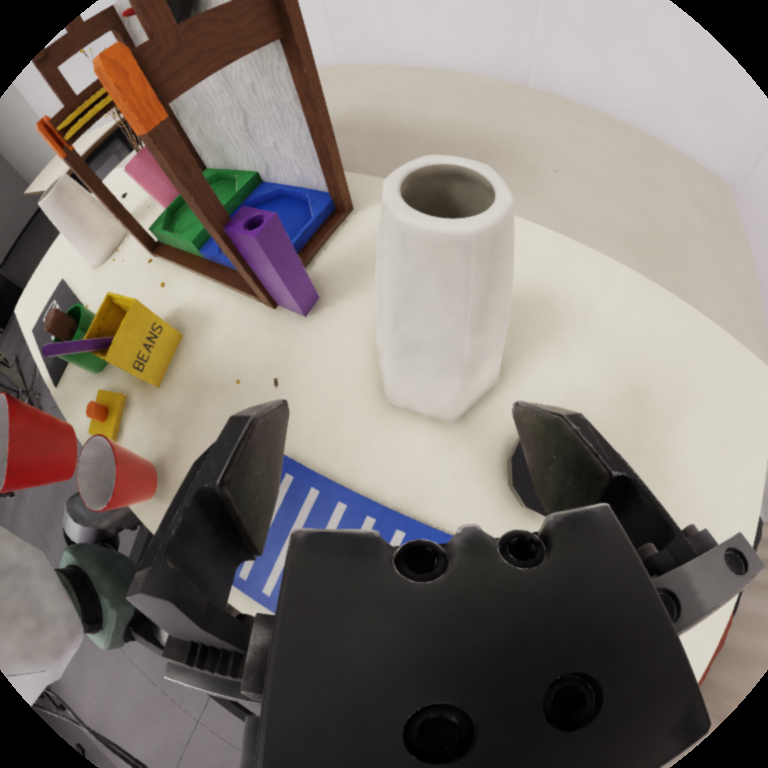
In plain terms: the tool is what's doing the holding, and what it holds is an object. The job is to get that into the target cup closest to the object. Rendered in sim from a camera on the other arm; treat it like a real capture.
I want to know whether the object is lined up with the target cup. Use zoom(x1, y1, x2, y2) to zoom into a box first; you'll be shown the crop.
zoom(0, 380, 160, 540)
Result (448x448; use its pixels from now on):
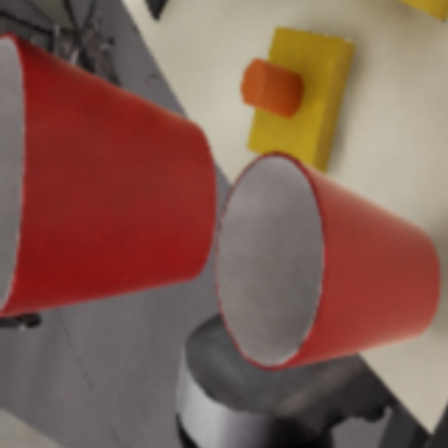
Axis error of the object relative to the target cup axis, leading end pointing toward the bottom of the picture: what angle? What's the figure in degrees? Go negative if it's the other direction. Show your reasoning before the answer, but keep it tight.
Leading end at [185, 200]
30 mm back along its center line: [72, 186]
If it were straight, that would be at [76, 171]
The difference has a component of 14.7 px toward the bottom of the picture
At about 4.99 px/mm, that's 14.7 / 4.99 = 2.9 mm
Its rear end leans asin(2.9 / 30) = 6° that way, so its leading end points toward the top of the picture
Answer: -6
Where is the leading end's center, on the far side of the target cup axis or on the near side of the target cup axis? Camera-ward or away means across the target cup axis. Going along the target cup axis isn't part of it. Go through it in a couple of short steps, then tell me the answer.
Leading end at [185, 200], target cup at [265, 259]
Gap along the axis ≈ 29.9 mm
Pushed straight in, it lands at [281, 222]
Its miss has a component of 12.4 px to the near side
Scale that way ≈ 2.12 px/mm
Offset = 12.4 / 2.12 = 5.8 mm
Answer: Near side
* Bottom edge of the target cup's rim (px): [260, 362]
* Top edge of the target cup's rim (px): [276, 157]
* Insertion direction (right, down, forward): [0.11, 0.31, 0.94]
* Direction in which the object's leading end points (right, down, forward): [0.16, 0.22, 0.96]
